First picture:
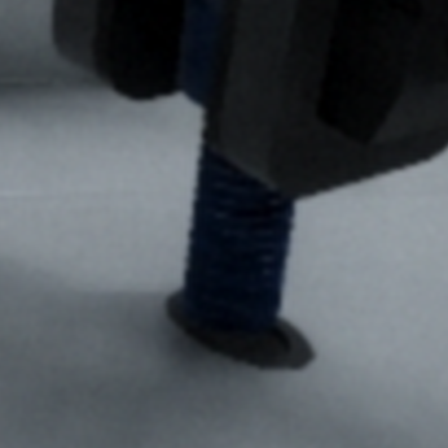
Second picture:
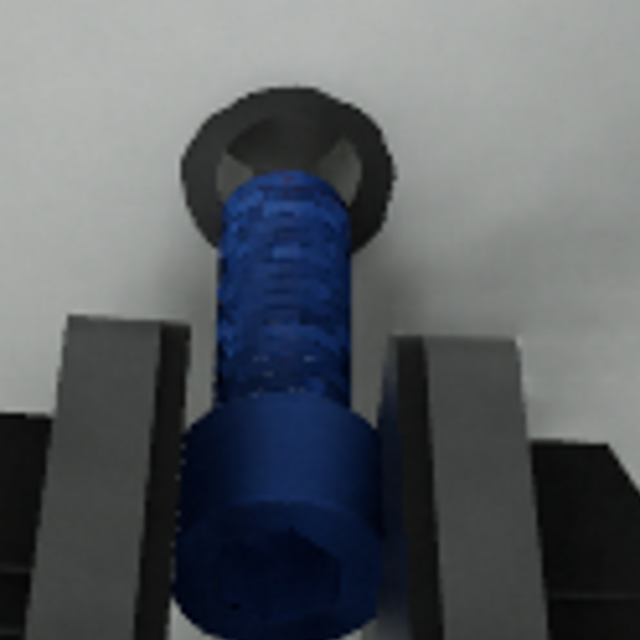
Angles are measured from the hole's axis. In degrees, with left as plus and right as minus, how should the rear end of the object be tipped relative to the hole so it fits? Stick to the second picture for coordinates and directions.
-5.3°
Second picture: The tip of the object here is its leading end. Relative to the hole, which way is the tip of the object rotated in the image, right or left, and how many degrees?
Right, 5.3 degrees
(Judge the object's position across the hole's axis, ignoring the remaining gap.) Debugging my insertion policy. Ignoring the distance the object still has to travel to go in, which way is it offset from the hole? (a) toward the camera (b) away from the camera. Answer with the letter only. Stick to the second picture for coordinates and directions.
b
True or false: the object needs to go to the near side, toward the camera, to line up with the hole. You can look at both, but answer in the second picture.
True
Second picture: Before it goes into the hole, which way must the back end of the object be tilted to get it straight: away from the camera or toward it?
The back end must be tilted 15.4° toward the camera.
